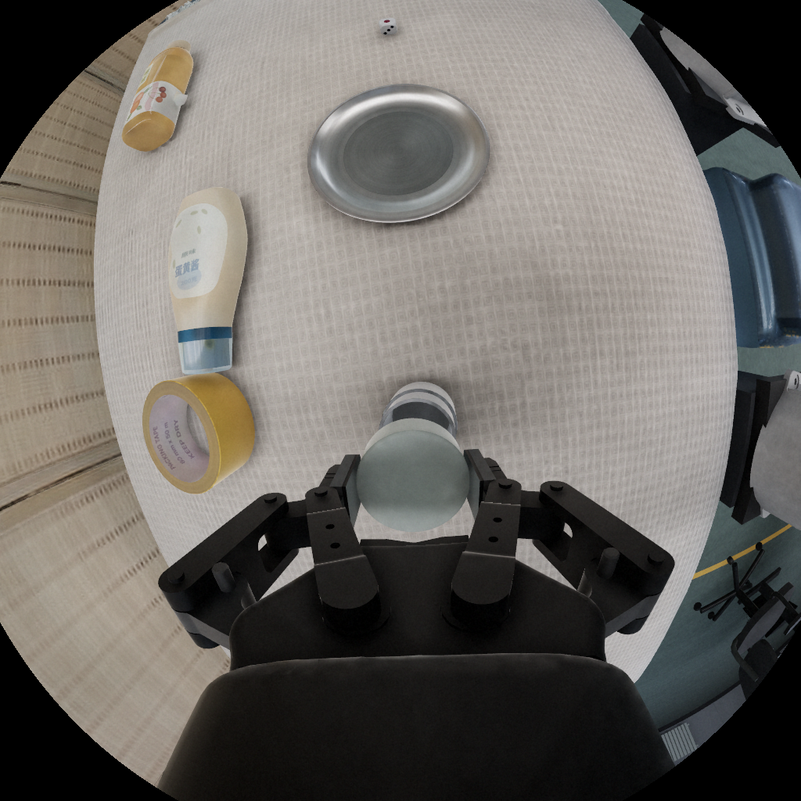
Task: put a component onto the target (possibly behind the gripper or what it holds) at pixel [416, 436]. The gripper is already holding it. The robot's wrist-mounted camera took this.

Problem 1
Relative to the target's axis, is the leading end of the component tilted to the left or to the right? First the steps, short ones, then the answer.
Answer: Leading end at (412, 466)
20 mm back along its center line: (413, 483)
If it were straight, that would be at (408, 484)
The difference has a component of 4.0 px to the right
At about 2.21 px/mm, that's 4.0 / 2.21 = 1.8 mm
Its rear end leans asin(1.8 / 20) = 5° that way, so its leading end points to the left
Answer: Left
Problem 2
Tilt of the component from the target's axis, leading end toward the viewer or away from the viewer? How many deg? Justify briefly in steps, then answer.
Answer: Leading end at (412, 466)
20 mm back along its center line: (413, 483)
If it were straight, that would be at (408, 484)
The difference has a component of 1.2 px toward the viewer
At about 1.95 px/mm, that's 1.2 / 1.95 = 0.6 mm
Its rear end leans asin(0.6 / 20) = 2° that way, so its leading end points away from the viewer
Answer: Away, 2°
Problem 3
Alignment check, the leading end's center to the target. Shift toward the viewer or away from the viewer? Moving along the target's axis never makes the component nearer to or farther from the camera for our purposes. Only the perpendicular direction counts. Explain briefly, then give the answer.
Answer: Leading end at (412, 466), target at (416, 436)
Gap along the axis ≈ 23.8 mm
Pushed straight on, it lands at (416, 450)
Its miss has a component of 13.4 px away from the viewer
Scale that way ≈ 1.63 px/mm
Offset = 13.4 / 1.63 = 8.2 mm
Answer: Toward
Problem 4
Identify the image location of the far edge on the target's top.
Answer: (408, 471)
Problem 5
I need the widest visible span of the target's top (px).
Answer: 78 px
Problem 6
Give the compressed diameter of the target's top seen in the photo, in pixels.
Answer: 73 px
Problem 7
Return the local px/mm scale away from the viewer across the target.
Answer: 1.7
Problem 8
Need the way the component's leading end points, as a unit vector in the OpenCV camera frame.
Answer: [0.03, -0.19, 0.98]
